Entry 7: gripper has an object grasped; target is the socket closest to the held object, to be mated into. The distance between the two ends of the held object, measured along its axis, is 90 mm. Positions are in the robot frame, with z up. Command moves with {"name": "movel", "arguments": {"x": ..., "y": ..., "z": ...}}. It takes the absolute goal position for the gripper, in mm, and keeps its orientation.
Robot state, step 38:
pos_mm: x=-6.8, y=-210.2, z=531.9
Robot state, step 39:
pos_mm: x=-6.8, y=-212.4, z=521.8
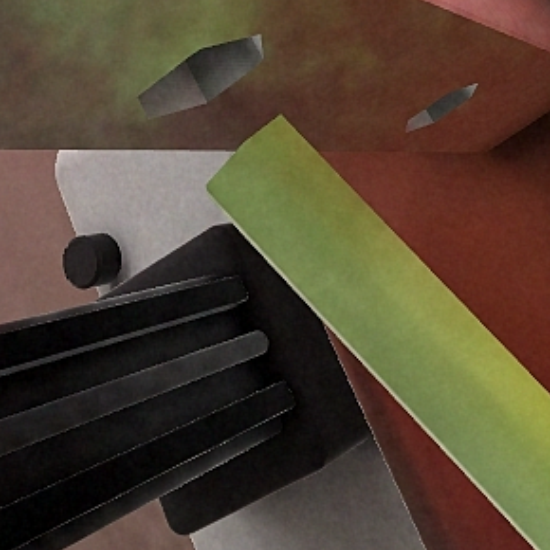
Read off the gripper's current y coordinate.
-212.4

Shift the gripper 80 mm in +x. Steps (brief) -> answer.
Now at x=-6.8, y=-212.4, z=521.8
Move by x=80.0, y=0.0, z=0.0
x: -6.8 + 80.0 = 73.2
y: -212.4 + 0.0 = -212.4
z: 521.8 + 0.0 = 521.8
Answer: {"name": "movel", "arguments": {"x": 73.2, "y": -212.4, "z": 521.8}}
